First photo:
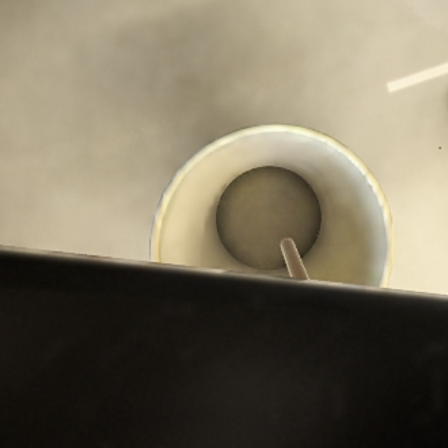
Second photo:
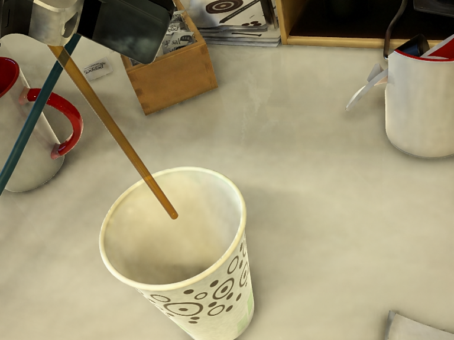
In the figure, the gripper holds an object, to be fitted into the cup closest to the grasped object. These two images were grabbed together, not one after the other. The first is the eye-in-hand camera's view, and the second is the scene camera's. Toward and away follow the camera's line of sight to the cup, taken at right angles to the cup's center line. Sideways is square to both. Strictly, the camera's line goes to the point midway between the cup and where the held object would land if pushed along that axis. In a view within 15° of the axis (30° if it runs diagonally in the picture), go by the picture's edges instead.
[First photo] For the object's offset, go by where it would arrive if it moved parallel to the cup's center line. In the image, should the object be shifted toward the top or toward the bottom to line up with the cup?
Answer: Toward the bottom
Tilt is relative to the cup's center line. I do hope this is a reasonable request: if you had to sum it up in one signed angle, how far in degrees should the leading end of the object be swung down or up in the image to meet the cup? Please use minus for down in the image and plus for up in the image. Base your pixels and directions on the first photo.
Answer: -7°
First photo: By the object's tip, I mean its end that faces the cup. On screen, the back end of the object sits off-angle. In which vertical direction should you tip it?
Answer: Up
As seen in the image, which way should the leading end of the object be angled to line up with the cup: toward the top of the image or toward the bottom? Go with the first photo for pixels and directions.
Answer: bottom
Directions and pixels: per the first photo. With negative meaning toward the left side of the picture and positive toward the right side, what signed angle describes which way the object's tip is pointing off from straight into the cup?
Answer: -2°
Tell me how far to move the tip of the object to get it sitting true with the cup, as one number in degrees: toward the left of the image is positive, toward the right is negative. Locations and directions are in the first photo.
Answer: -2°
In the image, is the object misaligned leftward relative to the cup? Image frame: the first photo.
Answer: No
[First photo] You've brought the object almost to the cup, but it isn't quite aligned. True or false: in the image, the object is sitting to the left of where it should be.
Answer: False
